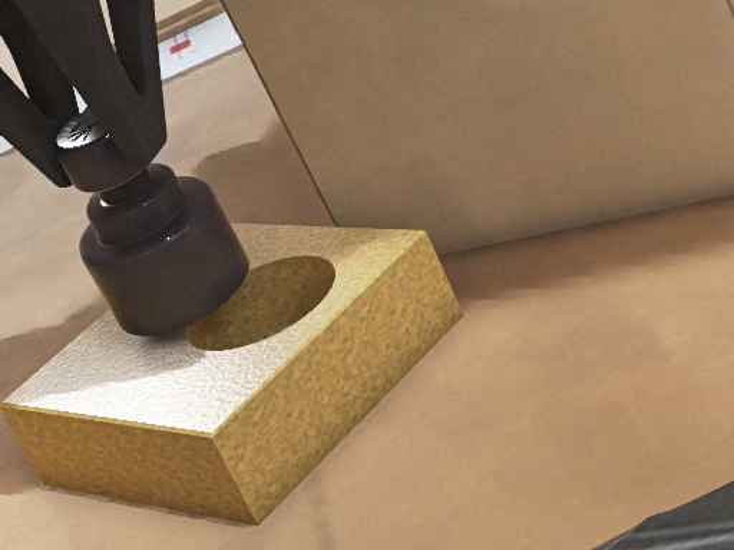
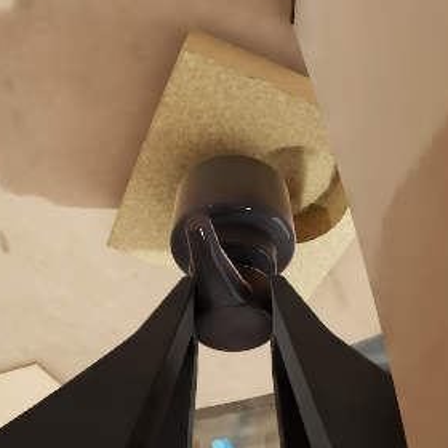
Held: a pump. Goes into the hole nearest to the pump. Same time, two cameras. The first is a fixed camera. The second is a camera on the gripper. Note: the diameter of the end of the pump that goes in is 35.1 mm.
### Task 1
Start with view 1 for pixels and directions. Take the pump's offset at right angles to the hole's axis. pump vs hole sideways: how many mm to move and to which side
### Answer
15 mm, right
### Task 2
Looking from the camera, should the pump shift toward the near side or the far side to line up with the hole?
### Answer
Near side
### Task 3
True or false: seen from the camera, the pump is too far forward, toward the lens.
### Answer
False
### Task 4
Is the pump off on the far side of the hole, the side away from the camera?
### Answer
Yes
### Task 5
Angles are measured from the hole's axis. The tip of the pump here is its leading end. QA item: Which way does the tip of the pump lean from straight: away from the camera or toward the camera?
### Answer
The tip leans 4° away from the camera.
